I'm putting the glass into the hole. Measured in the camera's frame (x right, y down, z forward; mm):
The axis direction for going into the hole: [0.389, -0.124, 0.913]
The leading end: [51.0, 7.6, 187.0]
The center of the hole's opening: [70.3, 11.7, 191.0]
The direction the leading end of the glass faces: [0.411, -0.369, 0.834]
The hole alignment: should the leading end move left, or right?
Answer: right
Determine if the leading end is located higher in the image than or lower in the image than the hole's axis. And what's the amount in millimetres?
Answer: higher, 5 mm
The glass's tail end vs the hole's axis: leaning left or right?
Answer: left
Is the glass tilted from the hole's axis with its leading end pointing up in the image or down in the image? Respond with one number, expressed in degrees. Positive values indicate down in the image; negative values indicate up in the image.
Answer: -14.7
